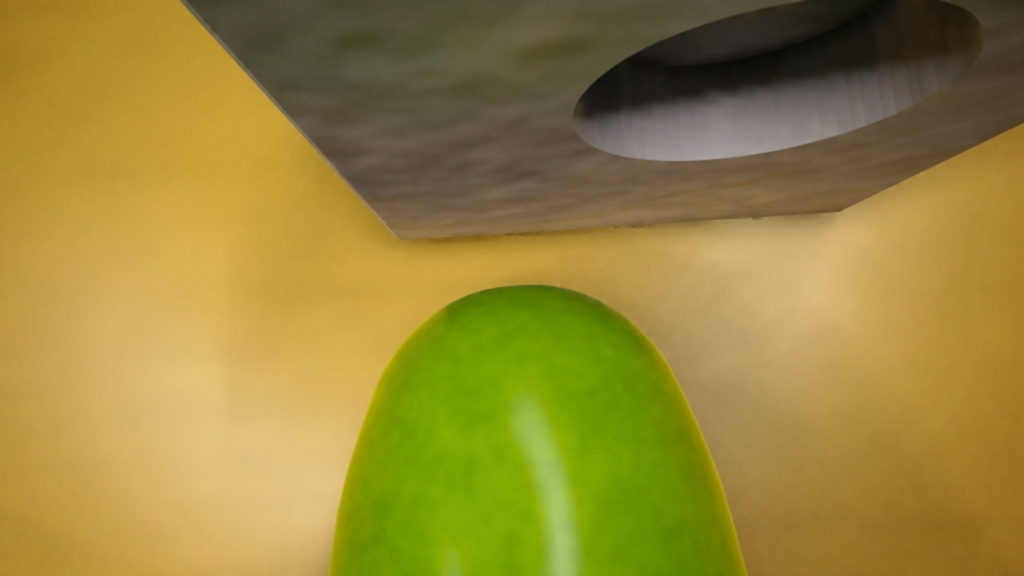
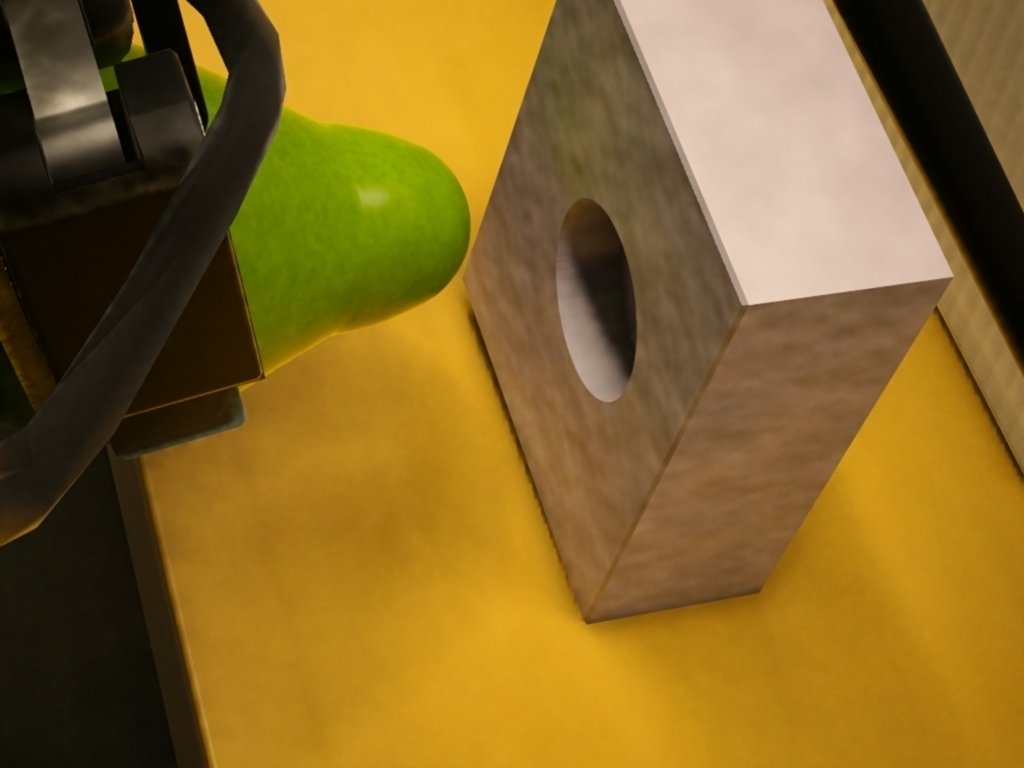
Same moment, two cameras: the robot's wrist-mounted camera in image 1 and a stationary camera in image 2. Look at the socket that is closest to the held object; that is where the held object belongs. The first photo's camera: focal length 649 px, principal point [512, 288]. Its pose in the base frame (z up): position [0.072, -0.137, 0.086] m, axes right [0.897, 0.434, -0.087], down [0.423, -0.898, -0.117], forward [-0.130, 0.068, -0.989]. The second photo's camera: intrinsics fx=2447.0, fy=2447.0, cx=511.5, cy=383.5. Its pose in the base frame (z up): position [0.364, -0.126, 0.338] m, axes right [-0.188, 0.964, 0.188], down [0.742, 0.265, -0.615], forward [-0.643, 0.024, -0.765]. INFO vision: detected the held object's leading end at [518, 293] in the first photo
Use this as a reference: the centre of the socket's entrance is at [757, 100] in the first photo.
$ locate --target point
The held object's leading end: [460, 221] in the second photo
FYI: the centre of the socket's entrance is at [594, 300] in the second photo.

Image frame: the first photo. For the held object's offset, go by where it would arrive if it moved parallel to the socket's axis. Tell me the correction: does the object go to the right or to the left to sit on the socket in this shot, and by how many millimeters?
To the right, 24.7 millimeters
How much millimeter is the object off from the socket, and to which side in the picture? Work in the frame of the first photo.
24.7 mm to the left
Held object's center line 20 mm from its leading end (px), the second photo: [355, 227]
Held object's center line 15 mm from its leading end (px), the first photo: [527, 445]
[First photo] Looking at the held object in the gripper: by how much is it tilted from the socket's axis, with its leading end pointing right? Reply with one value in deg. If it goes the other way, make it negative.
-1
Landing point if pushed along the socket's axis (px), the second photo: [545, 211]
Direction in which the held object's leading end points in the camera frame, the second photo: [0.91, -0.08, 0.41]
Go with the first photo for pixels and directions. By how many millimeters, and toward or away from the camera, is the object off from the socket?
0.8 mm away from the camera.
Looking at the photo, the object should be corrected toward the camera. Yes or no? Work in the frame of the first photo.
Yes
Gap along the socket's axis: 16.4 mm
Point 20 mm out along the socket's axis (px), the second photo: [487, 314]
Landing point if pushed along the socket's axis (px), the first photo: [507, 138]
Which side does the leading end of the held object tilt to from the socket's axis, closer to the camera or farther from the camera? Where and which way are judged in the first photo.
Farther
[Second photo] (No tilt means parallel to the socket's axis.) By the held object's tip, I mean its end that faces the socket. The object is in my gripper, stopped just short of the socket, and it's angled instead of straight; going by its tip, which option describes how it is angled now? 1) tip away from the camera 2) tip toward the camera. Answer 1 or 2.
1
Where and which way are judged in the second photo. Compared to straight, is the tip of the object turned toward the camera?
No
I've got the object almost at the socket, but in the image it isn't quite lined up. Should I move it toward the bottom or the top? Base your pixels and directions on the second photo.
bottom
